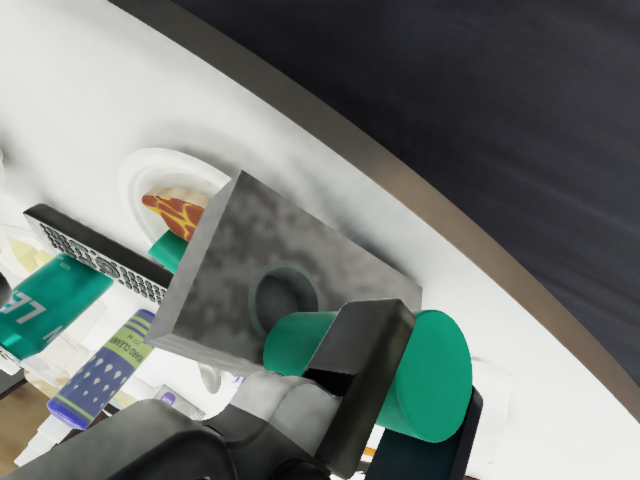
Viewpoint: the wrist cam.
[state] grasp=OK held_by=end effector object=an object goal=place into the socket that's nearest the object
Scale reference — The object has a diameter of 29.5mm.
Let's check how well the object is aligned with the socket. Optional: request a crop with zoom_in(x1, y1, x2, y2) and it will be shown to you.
zoom_in(200, 170, 510, 480)
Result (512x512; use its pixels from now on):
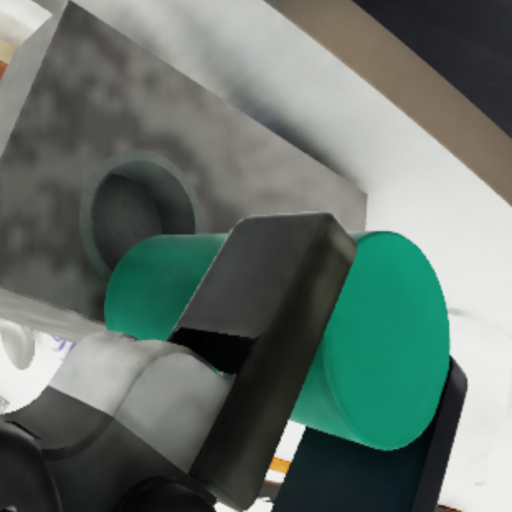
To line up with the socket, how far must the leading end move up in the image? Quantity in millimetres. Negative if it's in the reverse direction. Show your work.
Leading end at [162, 302], socket at [146, 221]
Gap along the axis ≈ 9.7 mm
Pushed straight in, it lands at [138, 305]
Its miss has a component of 80.6 px down in the image
Scale that way ≈ 4.25 px/mm
Offset = 80.6 / 4.25 = 19.0 mm
So: +19.0
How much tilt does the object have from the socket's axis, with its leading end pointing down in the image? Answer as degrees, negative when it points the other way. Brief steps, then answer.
Leading end at [162, 302]
50 mm back along its center line: [340, 328]
If it were straight, that would be at [343, 282]
The difference has a component of 42.4 px down in the image
At about 6.67 px/mm, that's 42.4 / 6.67 = 6.4 mm
Its tail end leans asin(6.4 / 50) = 7° that way, so its leading end points up in the image
So: -7
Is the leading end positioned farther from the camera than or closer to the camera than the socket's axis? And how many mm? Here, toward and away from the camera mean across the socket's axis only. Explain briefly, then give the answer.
Leading end at [162, 302], socket at [146, 221]
Gap along the axis ≈ 9.7 mm
Pushed straight in, it lands at [138, 305]
Its miss has a component of 21.9 px closer to the camera
Scale that way ≈ 3.46 px/mm
Offset = 21.9 / 3.46 = 6.3 mm
So: Closer, 6.3 mm
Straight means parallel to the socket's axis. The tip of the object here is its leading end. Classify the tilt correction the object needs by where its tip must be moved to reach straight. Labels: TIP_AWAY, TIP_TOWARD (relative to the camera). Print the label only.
TIP_TOWARD
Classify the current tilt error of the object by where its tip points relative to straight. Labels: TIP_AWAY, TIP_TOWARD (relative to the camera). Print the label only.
TIP_AWAY
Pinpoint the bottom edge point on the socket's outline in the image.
[157, 285]
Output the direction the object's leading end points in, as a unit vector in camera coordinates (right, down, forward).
[-0.60, 0.17, 0.78]
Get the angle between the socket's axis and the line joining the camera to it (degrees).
35 deg
